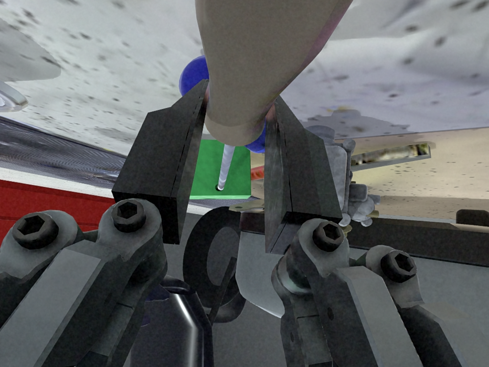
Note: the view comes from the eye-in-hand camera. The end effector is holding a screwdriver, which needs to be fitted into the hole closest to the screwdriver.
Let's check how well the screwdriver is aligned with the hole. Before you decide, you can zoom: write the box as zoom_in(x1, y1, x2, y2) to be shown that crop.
zoom_in(180, 120, 280, 220)
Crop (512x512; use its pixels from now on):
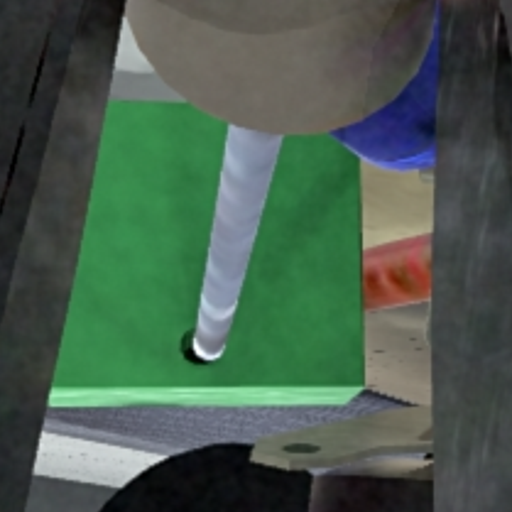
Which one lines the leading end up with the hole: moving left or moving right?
Left
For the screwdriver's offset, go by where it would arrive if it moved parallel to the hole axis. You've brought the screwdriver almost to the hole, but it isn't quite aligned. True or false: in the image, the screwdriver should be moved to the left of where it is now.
True
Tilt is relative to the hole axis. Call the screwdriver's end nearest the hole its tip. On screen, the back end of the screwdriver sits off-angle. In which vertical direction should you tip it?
Down
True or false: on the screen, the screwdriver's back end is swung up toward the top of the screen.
True
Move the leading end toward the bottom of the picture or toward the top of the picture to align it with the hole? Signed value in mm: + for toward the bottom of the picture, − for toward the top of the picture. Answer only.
-0.1
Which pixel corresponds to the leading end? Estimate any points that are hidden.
(209, 345)
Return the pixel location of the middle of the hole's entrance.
(199, 345)
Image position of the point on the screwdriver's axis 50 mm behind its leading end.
(231, 277)
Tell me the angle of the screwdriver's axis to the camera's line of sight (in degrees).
12 degrees
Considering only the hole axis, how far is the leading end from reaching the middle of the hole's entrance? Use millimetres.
Hard to tell from nearly end-on: about 0 to 5 mm. A side view would settle it.
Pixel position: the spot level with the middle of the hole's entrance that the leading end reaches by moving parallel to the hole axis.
(208, 346)
